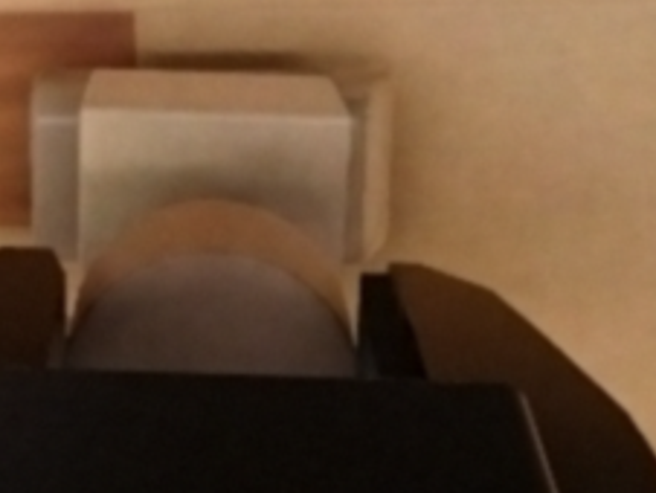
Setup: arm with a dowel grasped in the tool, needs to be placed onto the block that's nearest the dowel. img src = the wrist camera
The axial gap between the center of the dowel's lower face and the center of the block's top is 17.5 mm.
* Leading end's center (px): (210, 328)
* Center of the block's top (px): (211, 240)
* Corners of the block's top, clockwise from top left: (77, 105), (354, 116), (339, 370), (75, 359)
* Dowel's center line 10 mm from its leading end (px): (210, 371)
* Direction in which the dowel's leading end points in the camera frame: [0.01, -0.24, 0.97]
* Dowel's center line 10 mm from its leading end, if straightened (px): (208, 375)
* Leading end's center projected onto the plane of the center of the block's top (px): (214, 259)
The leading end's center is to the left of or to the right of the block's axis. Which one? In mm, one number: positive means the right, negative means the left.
0.4
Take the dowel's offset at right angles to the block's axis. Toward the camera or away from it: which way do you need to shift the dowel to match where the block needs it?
Toward
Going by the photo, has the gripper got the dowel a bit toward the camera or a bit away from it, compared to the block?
A bit away from the camera, 2.2 mm.
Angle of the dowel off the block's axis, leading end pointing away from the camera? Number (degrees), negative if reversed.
2
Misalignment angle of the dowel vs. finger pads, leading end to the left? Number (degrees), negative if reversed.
0
